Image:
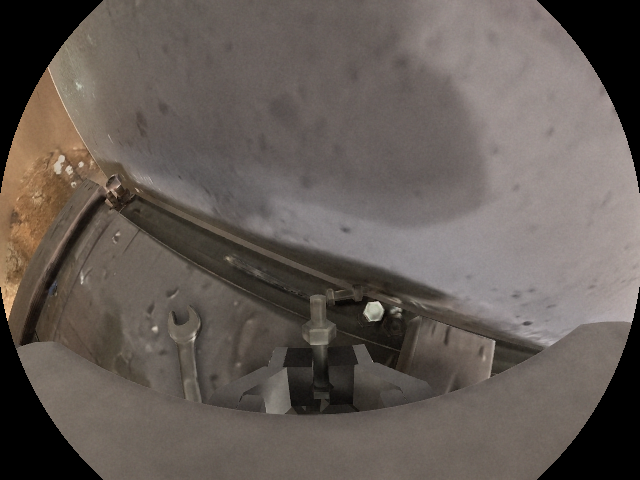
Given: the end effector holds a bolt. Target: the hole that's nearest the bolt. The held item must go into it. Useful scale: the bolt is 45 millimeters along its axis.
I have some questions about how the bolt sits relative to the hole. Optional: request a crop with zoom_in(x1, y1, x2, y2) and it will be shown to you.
zoom_in(220, 280, 410, 470)
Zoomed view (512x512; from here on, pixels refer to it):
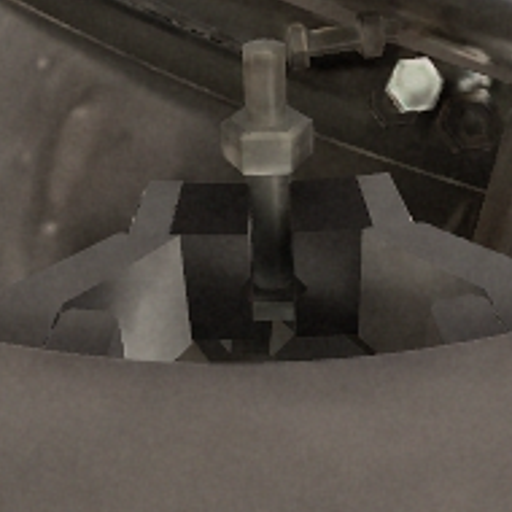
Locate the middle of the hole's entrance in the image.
(252, 331)
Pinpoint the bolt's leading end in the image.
(273, 300)
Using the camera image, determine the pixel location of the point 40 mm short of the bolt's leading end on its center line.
(264, 76)
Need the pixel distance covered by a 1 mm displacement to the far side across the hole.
3.7
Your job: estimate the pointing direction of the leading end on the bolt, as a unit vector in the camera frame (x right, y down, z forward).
[0.03, 1.00, 0.07]
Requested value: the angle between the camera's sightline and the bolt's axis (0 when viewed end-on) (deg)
47°
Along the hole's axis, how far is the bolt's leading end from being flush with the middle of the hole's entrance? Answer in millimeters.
4.4 mm
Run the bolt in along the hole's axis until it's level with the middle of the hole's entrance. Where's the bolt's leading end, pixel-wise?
(271, 321)
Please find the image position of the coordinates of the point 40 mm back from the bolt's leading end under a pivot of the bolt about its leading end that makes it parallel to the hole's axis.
(293, 66)
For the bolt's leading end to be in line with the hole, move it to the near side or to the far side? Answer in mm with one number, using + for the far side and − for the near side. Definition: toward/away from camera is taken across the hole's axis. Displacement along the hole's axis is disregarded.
-3.4
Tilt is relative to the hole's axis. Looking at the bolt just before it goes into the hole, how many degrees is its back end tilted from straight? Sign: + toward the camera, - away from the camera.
+7°
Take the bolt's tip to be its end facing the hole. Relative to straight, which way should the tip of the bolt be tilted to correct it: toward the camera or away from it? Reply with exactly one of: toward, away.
toward
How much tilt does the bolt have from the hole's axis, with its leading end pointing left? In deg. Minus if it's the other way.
-5
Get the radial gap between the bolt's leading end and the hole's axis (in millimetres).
4.4 mm
